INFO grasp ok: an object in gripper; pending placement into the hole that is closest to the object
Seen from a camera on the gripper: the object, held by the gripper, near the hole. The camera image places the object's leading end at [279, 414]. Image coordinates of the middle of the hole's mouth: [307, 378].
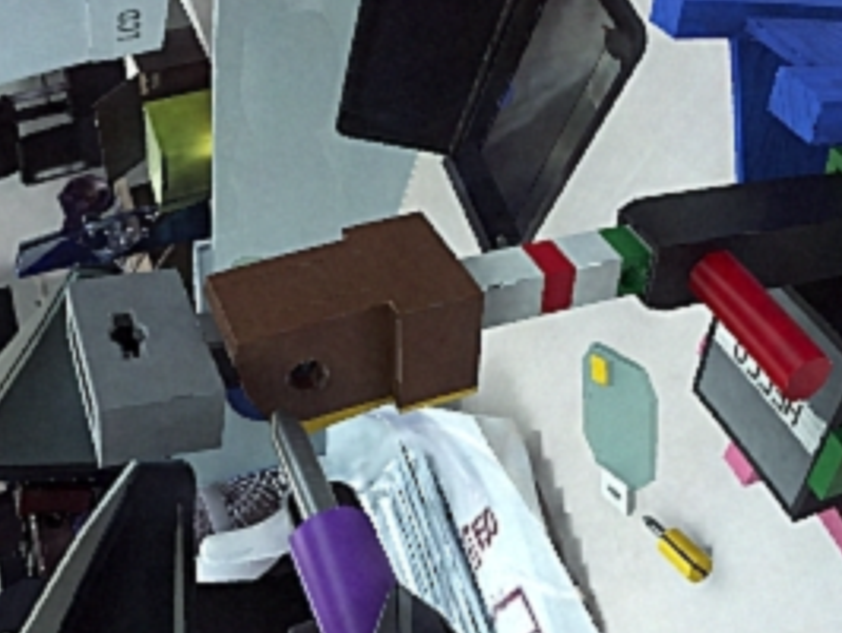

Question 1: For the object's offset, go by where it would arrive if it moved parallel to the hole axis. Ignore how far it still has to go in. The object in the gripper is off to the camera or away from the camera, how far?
Away from the camera, 1.7 mm.
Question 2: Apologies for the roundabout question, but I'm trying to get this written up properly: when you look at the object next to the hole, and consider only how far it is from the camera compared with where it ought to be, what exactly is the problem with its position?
It's too far from the camera
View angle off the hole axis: 45°
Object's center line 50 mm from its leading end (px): [367, 624]
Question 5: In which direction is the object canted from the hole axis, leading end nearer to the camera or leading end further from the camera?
Nearer
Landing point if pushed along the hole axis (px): [273, 400]
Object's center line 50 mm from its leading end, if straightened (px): [368, 612]
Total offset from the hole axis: 8.3 mm
